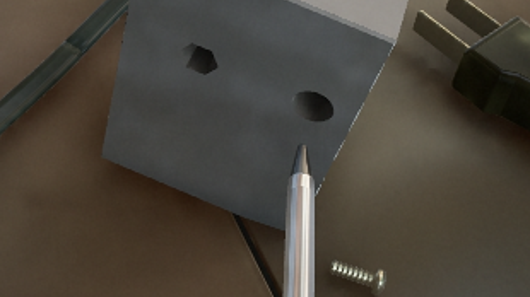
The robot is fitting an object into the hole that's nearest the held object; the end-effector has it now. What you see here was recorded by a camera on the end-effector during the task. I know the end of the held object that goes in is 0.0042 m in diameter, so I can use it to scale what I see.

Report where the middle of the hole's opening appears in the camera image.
(312, 106)

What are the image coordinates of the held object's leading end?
(301, 146)

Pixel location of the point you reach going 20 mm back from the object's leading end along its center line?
(300, 255)

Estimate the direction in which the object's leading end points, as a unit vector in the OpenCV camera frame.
[0.02, -0.63, 0.78]

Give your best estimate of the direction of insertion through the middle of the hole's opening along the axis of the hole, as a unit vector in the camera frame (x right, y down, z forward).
[0.28, -0.61, 0.74]

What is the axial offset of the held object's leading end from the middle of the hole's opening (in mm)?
4 mm

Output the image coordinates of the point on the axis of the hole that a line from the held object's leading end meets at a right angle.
(305, 125)

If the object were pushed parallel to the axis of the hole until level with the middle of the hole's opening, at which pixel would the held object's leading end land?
(308, 126)

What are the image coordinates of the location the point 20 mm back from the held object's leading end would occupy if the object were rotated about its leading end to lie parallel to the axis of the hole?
(263, 251)

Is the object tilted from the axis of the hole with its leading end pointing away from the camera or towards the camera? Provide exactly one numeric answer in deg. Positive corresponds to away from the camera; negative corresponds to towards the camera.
4

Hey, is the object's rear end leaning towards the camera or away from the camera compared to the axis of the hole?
towards

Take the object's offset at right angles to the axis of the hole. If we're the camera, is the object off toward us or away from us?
away from us

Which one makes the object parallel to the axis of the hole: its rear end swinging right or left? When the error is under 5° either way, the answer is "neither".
left

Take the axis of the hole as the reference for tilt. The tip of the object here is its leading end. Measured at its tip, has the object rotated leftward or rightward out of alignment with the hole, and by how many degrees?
Leftward, 15°
